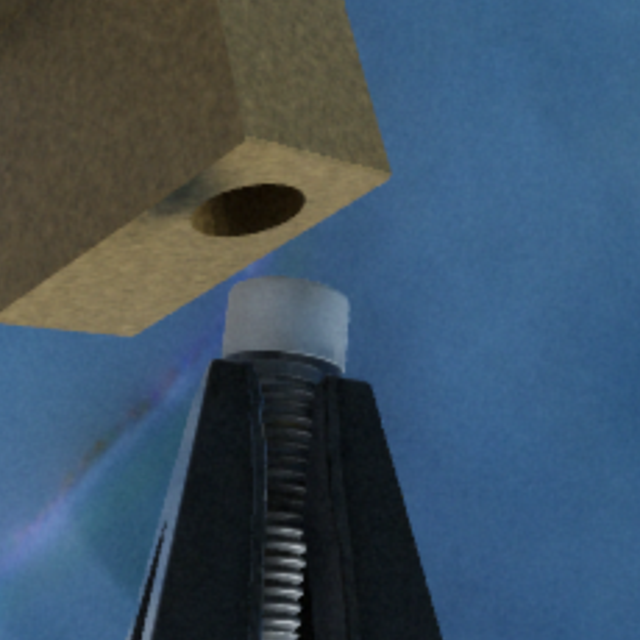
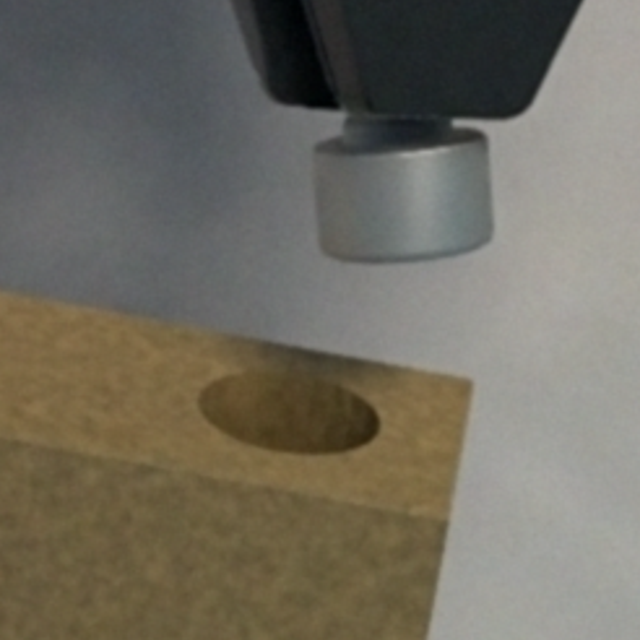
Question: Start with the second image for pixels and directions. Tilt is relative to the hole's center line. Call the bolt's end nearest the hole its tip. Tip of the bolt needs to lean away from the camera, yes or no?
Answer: Yes

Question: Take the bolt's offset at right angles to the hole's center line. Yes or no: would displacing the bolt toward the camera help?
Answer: Yes

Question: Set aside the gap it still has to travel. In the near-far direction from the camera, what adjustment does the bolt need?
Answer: Move it nearer the camera.

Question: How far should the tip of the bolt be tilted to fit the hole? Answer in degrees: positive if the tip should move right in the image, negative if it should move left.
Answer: -14°

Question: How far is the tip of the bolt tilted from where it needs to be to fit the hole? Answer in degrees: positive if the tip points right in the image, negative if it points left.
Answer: +14°

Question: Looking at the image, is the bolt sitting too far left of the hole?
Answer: No

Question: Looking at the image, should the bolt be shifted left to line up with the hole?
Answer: Yes
